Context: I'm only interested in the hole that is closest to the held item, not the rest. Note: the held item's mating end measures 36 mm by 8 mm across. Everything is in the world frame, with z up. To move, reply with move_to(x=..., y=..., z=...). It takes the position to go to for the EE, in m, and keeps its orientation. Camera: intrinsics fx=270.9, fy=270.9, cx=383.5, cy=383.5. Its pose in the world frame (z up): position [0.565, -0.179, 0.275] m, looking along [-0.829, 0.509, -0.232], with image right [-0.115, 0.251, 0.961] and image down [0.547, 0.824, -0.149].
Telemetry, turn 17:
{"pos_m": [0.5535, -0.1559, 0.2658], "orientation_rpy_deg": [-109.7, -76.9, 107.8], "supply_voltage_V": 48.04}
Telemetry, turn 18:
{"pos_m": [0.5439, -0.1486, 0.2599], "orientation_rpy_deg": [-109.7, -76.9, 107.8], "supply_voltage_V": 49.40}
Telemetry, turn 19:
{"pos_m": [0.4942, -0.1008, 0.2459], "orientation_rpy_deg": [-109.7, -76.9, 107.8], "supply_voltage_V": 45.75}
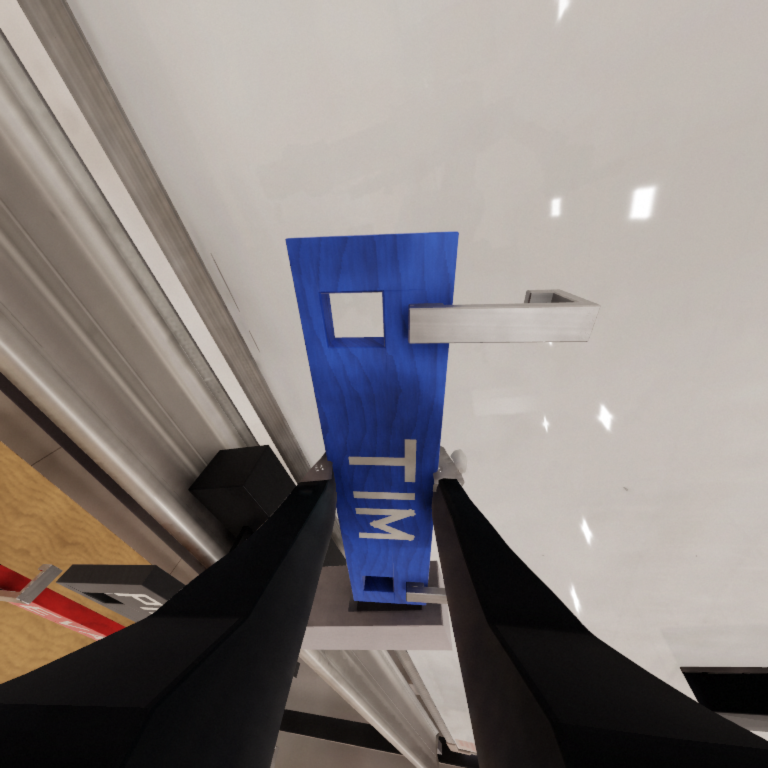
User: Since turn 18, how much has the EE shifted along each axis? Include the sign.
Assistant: [-0.0497, 0.0478, -0.0140]
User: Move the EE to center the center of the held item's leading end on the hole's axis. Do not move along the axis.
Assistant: move_to(x=0.4926, y=-0.1008, z=0.2405)
